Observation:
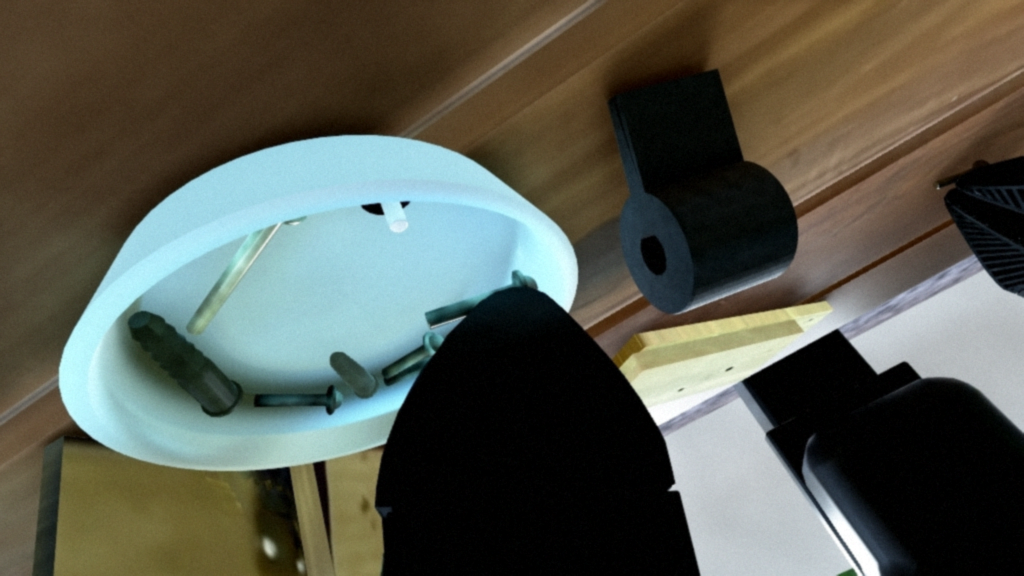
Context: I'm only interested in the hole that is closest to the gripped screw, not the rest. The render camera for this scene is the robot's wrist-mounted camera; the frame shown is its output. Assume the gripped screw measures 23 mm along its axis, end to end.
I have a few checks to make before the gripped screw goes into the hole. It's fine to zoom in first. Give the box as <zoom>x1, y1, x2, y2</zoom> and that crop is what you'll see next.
<zoom>420, 140, 780, 500</zoom>
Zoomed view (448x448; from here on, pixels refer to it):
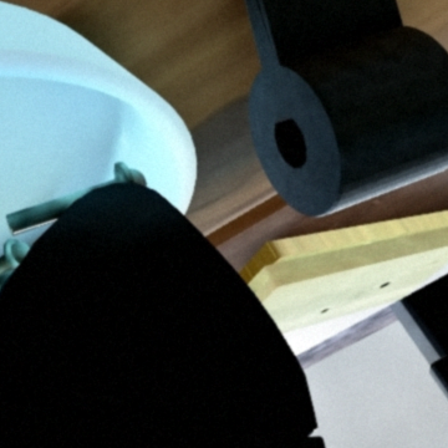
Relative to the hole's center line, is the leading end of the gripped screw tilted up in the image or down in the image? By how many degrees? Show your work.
Leading end at (145, 180)
20 mm back along its center line: (26, 219)
If it were straight, that would be at (26, 220)
The difference has a component of 0.3 px up in the image
At about 6.53 px/mm, that's 0.3 / 6.53 = 0.0 mm
Its rear end leans asin(0.0 / 20) = 0° that way
Answer: 0°
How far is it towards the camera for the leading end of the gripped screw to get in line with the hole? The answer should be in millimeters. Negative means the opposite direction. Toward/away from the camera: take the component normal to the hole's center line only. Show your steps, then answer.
Leading end at (145, 180), hole at (289, 142)
Gap along the axis ≈ 26.5 mm
Pushed straight in, it lands at (287, 131)
Its miss has a component of 1.3 px closer to the camera
Scale that way ≈ 2.95 px/mm
Offset = 1.3 / 2.95 = 0.4 mm
Answer: -0.4
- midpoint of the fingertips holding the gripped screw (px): (93, 195)
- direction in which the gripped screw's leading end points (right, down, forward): [0.92, -0.31, 0.24]
